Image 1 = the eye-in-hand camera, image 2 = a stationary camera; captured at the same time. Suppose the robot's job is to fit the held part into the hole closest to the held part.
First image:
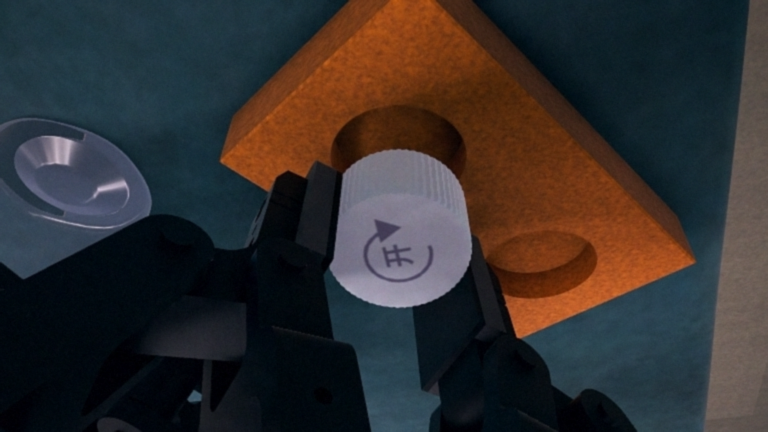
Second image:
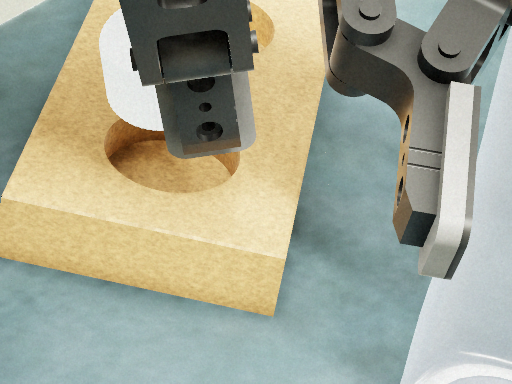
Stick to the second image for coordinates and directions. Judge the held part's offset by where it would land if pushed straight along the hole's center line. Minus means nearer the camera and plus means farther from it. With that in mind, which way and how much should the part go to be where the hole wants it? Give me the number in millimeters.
+2.5 mm
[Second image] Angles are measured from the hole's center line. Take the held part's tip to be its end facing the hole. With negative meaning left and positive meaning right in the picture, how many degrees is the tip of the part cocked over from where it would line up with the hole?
11.2°
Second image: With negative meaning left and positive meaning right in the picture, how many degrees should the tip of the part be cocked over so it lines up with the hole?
-11.2°
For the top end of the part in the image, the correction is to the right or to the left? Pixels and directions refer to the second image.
right
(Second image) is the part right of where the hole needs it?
no
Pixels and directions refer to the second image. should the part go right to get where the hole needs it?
yes
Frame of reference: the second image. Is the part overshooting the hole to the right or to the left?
left
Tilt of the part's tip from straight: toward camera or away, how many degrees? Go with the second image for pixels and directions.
Away, 8.8°
